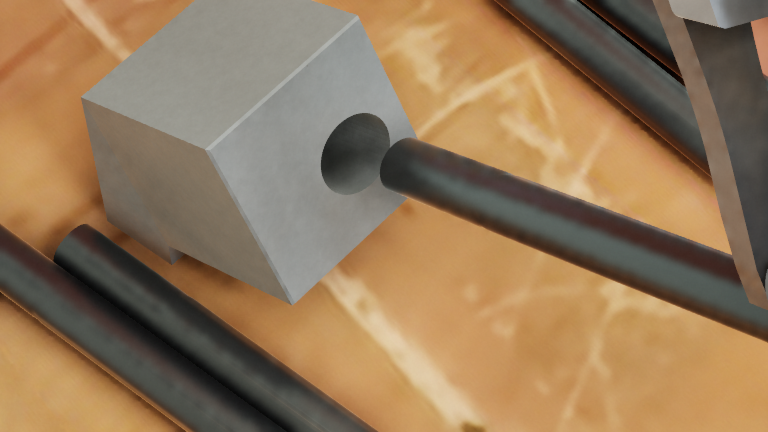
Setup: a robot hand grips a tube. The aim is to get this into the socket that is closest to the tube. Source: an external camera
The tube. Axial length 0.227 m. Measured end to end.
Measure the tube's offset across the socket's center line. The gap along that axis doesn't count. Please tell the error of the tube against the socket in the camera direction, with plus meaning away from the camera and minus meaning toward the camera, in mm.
+1 mm
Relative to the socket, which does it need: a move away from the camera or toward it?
toward
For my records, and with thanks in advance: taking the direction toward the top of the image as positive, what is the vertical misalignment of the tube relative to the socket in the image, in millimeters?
+1 mm
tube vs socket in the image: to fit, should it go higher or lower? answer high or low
low
